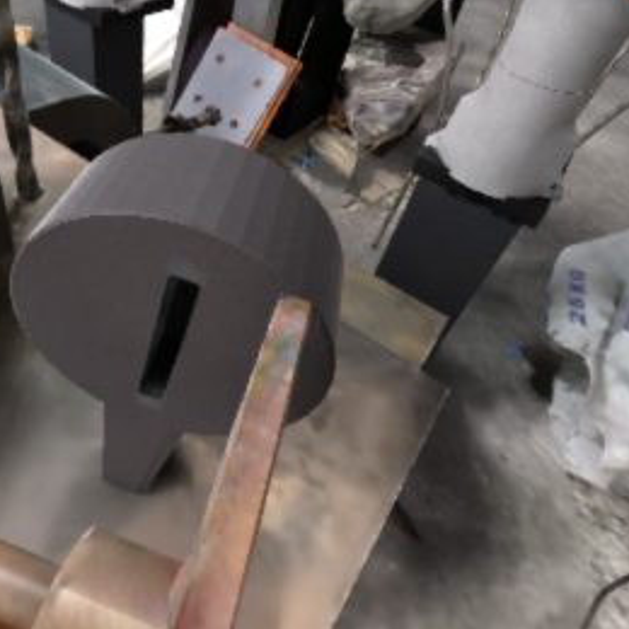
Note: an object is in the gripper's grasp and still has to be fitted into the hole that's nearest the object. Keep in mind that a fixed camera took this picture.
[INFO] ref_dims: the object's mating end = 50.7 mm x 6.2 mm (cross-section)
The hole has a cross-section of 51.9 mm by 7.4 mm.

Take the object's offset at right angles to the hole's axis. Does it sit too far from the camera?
No.

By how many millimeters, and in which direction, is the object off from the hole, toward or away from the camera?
16.5 mm toward the camera

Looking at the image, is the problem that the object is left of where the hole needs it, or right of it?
It's right of it.

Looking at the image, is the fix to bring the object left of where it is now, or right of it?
The fix is to bring it left.

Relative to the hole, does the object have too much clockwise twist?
No.

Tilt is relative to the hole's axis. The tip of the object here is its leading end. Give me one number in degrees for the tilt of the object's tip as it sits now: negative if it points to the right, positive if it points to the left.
-3.5°

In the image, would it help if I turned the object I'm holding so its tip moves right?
No

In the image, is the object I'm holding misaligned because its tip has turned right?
Yes
